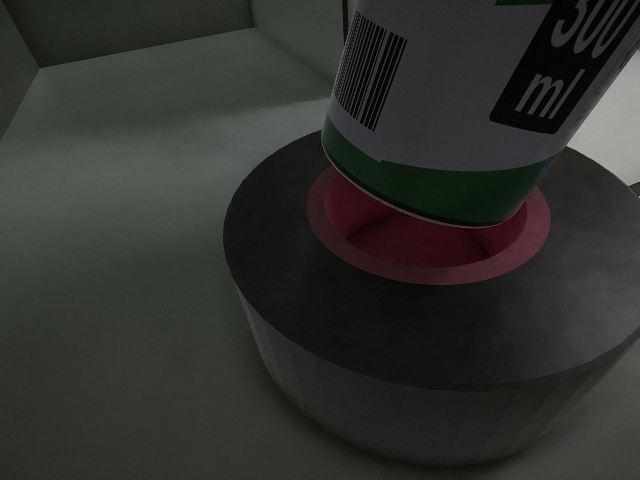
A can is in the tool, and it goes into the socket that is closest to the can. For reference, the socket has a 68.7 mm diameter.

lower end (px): x=415, y=167
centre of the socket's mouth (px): x=420, y=197
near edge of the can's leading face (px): x=413, y=221
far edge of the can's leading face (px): x=417, y=132
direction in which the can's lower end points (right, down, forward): [-0.25, 0.74, 0.63]
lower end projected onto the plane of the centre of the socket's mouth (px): x=412, y=201
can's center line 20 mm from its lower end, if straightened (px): x=422, y=107
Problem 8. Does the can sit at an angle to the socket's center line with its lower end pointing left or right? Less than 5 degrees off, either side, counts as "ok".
left
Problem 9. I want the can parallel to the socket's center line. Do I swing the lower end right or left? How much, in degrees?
18 degrees right
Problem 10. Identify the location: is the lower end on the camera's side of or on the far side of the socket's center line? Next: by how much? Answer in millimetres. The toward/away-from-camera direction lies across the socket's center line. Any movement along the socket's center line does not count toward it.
3.1 mm to the camera's side
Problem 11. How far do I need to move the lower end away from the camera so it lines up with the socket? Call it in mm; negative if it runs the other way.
3.1
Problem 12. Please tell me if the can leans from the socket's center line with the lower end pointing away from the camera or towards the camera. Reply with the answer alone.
towards
